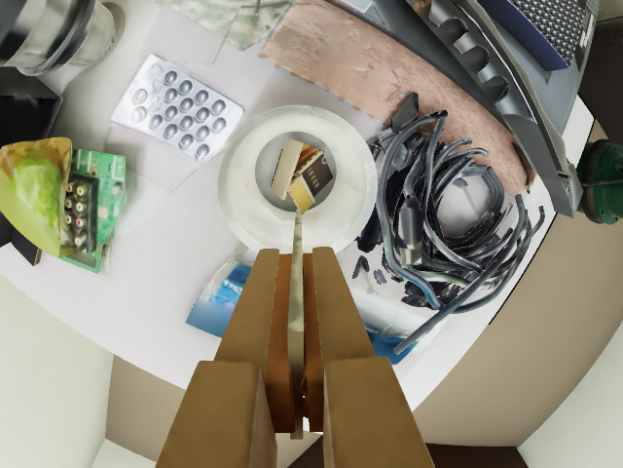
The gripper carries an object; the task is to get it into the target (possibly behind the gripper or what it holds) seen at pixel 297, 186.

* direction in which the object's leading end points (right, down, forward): [-0.04, -0.28, 0.96]
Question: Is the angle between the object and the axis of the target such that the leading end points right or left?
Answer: right
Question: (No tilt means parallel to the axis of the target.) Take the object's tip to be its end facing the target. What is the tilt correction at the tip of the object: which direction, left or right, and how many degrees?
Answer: Left, 2°
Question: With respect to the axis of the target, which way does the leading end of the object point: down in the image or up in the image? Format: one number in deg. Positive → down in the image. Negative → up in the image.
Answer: 1
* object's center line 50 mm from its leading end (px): (298, 242)
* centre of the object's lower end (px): (298, 209)
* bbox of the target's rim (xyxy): [220, 107, 374, 260]
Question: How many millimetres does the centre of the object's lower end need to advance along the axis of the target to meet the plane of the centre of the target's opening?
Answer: Can't tell exactly when looking along the axis: roughly 2 to 18 mm. A look from the side would help.
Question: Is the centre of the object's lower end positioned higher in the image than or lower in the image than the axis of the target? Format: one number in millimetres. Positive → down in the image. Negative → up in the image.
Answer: 9
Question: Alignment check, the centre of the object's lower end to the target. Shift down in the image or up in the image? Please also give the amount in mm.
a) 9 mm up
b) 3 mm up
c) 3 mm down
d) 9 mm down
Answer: a
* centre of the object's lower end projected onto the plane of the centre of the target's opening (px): (298, 203)
